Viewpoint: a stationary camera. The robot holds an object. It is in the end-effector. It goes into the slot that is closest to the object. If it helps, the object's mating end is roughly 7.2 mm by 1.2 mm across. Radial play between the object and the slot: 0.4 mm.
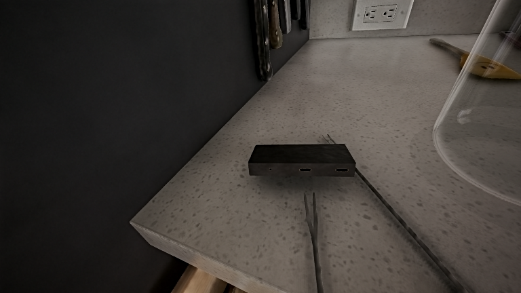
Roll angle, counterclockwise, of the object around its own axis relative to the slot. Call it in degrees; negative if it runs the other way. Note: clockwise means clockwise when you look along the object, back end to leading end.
2

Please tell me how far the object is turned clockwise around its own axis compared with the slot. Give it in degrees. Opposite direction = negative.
-2

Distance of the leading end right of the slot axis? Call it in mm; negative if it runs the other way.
0.9

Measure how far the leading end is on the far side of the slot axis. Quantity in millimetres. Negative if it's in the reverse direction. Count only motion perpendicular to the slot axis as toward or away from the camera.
6.7

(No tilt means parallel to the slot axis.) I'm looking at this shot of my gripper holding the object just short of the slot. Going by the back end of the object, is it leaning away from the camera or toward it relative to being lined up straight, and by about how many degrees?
Away from the camera, 10°

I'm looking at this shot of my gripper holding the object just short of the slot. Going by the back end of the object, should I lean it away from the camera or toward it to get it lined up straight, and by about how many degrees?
Toward the camera, 10°
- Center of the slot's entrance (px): (305, 169)
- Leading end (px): (309, 192)
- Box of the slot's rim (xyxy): [299, 168, 310, 170]
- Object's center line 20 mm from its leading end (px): (312, 218)
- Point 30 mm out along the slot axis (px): (307, 195)
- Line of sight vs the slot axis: 30°
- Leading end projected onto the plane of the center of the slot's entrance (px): (307, 177)
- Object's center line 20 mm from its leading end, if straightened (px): (311, 214)
